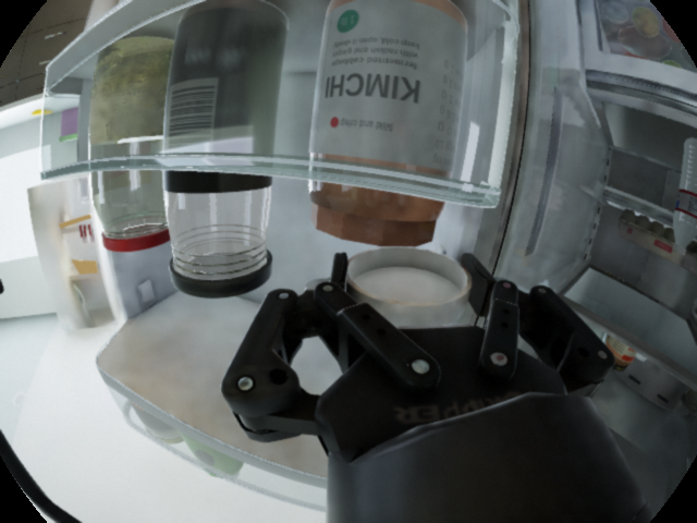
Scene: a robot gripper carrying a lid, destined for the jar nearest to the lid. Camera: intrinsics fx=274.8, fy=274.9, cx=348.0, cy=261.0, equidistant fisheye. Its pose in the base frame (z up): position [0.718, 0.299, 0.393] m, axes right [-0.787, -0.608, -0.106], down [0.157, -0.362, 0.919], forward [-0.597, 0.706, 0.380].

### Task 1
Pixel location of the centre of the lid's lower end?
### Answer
(408, 269)

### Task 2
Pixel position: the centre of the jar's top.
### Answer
(372, 225)

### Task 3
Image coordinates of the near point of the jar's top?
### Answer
(363, 243)

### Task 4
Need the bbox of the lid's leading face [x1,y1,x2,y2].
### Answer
[342, 246, 472, 305]

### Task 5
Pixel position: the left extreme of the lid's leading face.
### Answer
(343, 264)

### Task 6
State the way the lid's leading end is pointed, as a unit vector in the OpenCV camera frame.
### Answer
[0.00, -0.91, -0.41]

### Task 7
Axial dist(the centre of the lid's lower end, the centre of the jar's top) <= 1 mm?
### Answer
no

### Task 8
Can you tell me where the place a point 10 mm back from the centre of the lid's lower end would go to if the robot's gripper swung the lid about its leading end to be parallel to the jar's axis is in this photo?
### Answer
(404, 285)

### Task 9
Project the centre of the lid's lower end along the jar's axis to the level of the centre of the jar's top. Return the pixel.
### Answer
(415, 233)

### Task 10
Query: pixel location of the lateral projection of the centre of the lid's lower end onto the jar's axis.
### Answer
(367, 262)

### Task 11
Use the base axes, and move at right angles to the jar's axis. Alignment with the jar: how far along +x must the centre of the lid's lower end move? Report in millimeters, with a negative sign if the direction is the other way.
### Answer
15.0

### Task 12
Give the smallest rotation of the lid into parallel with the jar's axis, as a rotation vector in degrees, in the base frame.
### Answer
[-2, 6, 0]

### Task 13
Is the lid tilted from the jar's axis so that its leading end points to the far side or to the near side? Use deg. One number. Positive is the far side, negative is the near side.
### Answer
-3.1

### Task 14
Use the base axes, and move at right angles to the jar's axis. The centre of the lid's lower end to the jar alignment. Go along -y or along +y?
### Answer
+y

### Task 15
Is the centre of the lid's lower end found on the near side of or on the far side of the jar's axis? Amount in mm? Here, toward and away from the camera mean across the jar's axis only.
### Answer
Unclear from this view: somewhere between 8.0 mm to the near side and 2.0 mm to the far side. A closer look or another angle would help.

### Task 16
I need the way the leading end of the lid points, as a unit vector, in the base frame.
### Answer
[0.11, 0.04, -0.99]

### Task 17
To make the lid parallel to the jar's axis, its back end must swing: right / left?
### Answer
left

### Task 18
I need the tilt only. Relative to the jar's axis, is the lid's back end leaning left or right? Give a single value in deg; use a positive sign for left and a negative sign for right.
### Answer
-5.8
